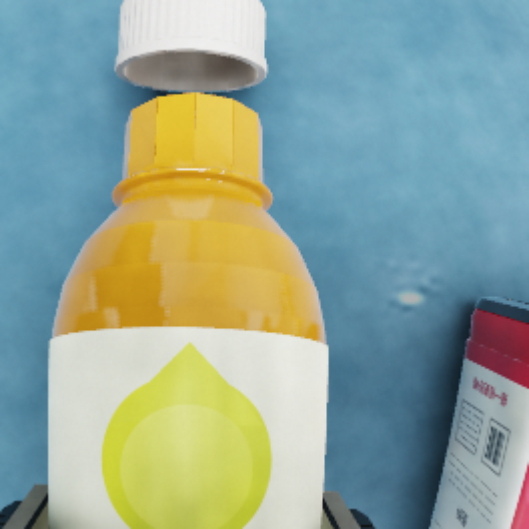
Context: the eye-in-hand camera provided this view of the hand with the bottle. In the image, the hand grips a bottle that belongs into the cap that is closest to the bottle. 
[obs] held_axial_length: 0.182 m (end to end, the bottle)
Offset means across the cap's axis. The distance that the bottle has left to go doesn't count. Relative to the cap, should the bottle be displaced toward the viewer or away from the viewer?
Away from the viewer
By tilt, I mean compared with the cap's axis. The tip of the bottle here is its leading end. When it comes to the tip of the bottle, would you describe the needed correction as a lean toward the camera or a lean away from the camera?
Toward
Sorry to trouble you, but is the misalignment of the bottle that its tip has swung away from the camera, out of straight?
Yes
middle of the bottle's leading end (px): (194,126)
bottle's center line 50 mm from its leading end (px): (190,307)
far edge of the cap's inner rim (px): (190,91)
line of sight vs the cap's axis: 72°
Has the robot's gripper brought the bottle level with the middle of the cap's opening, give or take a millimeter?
no
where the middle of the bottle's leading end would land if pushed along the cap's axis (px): (195,65)
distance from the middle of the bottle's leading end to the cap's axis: 7.2 mm
